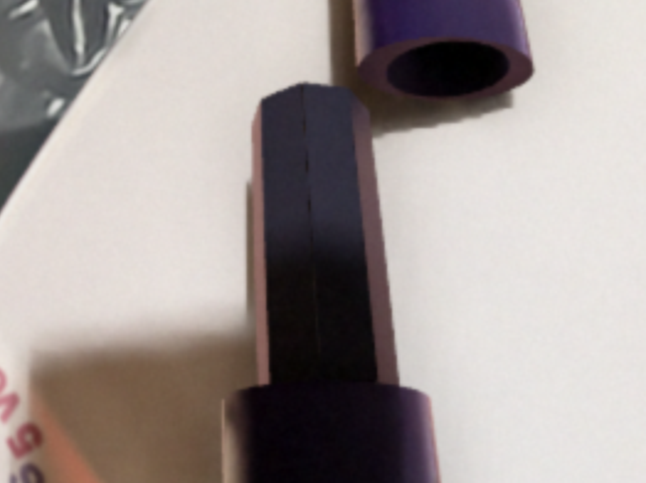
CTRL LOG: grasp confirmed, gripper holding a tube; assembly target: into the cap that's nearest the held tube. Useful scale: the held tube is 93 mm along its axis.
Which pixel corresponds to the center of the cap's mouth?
[447, 70]
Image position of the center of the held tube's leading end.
[309, 118]
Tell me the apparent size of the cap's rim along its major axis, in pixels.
124 px
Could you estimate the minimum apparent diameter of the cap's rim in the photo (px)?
56 px
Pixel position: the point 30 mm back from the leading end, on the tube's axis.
[326, 367]
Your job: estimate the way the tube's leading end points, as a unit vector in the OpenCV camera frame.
[-0.07, -0.90, 0.43]
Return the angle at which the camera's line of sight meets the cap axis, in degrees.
63°
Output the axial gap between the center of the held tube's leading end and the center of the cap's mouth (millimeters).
3.9 mm
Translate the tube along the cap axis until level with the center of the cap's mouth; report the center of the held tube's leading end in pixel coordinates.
[308, 88]
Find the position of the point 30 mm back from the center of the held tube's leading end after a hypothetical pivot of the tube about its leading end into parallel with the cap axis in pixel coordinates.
[320, 378]
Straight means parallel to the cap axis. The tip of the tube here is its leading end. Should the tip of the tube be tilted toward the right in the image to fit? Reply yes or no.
yes
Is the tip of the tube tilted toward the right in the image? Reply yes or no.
no
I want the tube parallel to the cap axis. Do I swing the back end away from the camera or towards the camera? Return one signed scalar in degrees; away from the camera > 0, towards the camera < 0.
12
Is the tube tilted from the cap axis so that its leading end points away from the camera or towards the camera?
away
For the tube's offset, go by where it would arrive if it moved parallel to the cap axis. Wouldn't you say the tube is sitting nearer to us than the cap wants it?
No
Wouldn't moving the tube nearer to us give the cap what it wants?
Yes
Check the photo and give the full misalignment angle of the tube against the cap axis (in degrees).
12°
